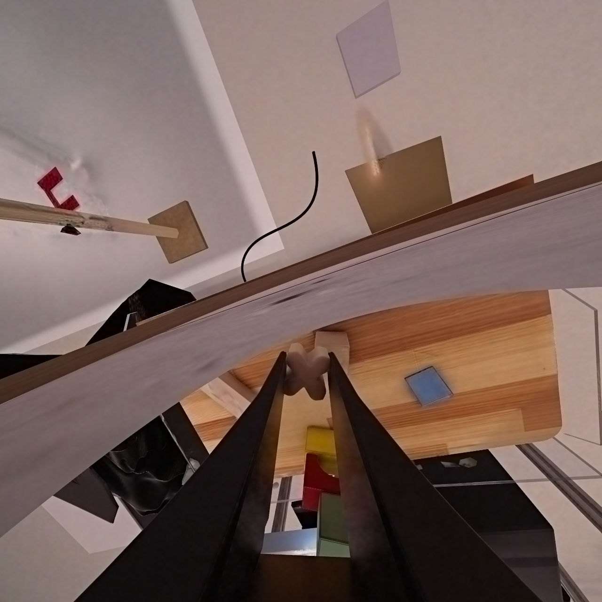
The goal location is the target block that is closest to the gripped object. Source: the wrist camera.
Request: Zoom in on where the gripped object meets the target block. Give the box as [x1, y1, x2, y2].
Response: [230, 250, 390, 410]
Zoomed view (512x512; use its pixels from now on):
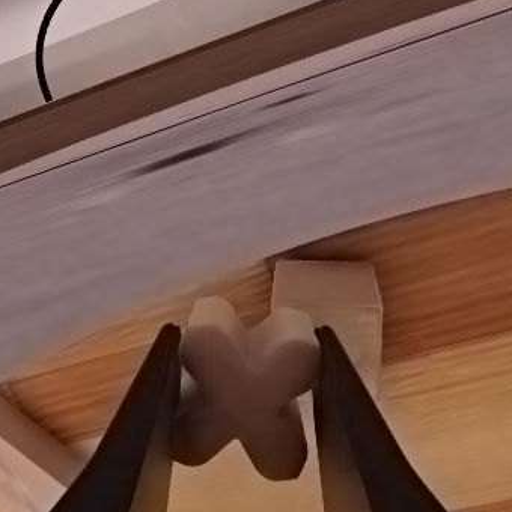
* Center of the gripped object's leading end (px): [244, 359]
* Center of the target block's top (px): [326, 355]
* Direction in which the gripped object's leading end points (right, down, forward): [0.04, 0.01, 1.00]
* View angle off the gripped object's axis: 17 degrees
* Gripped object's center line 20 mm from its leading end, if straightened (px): [233, 421]
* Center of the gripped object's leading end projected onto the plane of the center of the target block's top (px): [256, 287]
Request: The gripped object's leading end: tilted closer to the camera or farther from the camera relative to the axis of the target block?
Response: Farther
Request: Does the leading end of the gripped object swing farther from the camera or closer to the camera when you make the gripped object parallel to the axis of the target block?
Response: Closer
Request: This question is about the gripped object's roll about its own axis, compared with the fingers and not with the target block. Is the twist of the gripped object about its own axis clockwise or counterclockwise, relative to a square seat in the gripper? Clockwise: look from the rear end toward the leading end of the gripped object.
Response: Clockwise
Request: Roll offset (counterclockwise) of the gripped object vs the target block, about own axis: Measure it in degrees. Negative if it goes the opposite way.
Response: -9
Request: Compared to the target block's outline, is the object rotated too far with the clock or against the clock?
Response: with
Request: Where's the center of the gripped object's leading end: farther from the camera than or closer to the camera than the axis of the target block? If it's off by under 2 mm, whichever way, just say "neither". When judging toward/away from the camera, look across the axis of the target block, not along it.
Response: Closer
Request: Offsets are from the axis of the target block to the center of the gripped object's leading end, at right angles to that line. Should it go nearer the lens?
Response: No
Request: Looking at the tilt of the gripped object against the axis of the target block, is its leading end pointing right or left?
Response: Left
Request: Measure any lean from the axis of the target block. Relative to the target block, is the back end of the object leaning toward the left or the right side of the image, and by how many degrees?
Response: Toward the right side, 5 degrees
